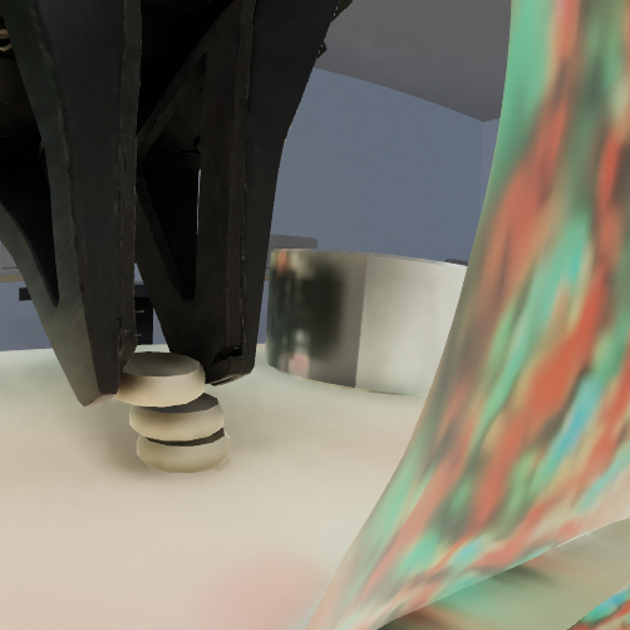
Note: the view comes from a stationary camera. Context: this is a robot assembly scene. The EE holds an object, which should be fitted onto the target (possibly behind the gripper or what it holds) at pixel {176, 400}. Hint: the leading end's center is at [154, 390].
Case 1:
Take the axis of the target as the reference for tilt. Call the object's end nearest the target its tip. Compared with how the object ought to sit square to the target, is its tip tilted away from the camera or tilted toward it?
Away from the camera
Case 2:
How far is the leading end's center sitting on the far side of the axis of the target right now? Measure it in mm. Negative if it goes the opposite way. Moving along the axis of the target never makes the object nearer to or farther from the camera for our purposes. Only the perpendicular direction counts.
-3.9
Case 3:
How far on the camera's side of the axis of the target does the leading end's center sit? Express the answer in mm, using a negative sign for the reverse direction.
3.9
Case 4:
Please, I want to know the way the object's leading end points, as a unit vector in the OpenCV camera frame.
[-0.12, 0.92, 0.38]
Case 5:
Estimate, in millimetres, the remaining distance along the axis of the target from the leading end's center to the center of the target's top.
2.9 mm
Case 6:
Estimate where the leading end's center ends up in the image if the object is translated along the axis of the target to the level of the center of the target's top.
[154, 407]
